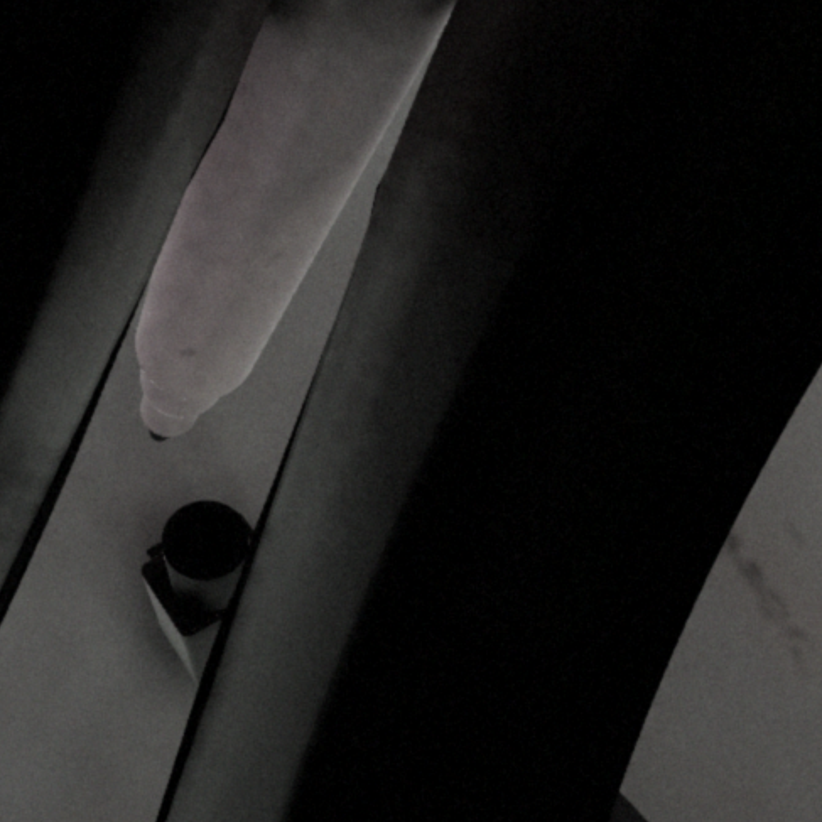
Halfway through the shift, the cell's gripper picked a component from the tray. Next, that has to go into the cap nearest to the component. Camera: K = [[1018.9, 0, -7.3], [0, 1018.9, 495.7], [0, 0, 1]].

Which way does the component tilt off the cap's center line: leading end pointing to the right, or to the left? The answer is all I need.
left
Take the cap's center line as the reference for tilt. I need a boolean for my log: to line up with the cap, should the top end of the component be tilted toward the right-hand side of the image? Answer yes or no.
no
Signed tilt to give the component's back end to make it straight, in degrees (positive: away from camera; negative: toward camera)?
+9°
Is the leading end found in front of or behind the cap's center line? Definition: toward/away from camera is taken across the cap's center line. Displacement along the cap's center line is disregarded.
behind
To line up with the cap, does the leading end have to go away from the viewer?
no
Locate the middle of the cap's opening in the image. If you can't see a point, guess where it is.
(204,539)
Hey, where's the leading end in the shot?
(159,433)
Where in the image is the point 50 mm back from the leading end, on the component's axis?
(321,38)
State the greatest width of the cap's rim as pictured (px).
71 px
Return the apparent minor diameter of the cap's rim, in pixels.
64 px
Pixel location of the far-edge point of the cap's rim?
(197,507)
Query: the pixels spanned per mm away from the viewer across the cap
8.7
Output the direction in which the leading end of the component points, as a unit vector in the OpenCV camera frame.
[0.00, 0.31, 0.95]
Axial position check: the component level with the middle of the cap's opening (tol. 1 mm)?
no
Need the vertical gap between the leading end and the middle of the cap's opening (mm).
18.0 mm
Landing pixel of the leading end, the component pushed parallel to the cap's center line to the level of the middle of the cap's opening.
(178,510)
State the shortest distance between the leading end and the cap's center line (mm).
4.4 mm
